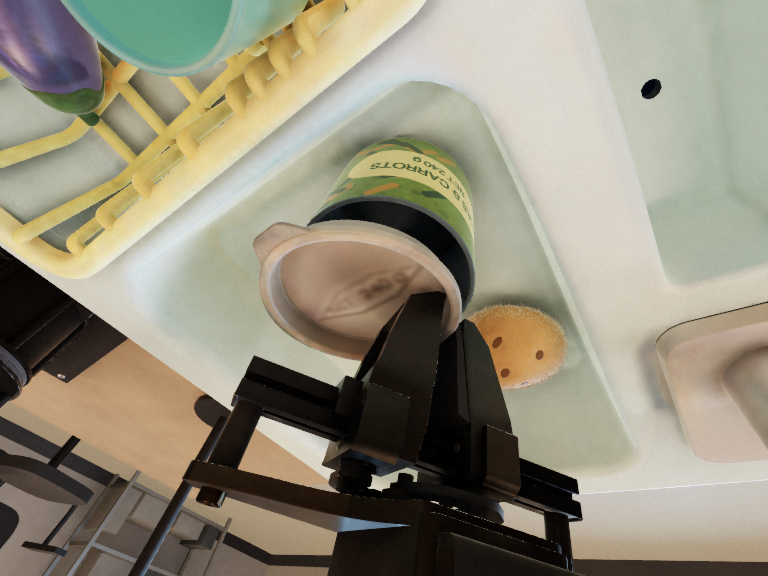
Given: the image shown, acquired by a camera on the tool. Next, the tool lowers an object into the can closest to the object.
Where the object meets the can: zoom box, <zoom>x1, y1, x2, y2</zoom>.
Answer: <zoom>120, 160, 510, 550</zoom>
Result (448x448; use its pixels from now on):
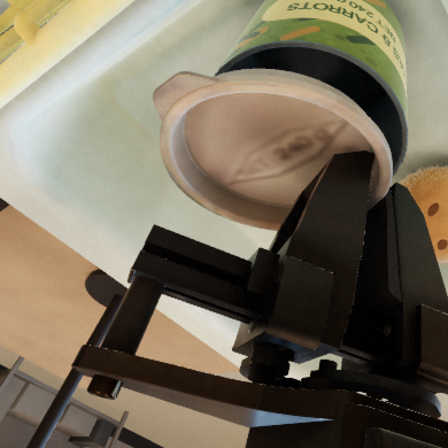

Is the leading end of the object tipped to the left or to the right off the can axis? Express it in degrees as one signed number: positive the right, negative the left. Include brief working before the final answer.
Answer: Leading end at (279, 147)
10 mm back along its center line: (274, 174)
If it were straight, that would be at (271, 170)
The difference has a component of 3.8 px to the right
At about 3.63 px/mm, that's 3.8 / 3.63 = 1.0 mm
Its tail end leans asin(1.0 / 10) = 6° that way, so its leading end points to the left
Answer: -6

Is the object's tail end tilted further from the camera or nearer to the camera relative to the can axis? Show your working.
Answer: Leading end at (279, 147)
10 mm back along its center line: (274, 174)
If it were straight, that would be at (271, 170)
The difference has a component of 3.3 px further from the camera
At about 2.55 px/mm, that's 3.3 / 2.55 = 1.3 mm
Its tail end leans asin(1.3 / 10) = 7° that way, so its leading end points nearer to the camera
Answer: further
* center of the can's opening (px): (301, 137)
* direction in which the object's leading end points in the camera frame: [0.10, -0.75, 0.66]
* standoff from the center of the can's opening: 6.7 mm
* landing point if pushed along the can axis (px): (284, 133)
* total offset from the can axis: 5.5 mm
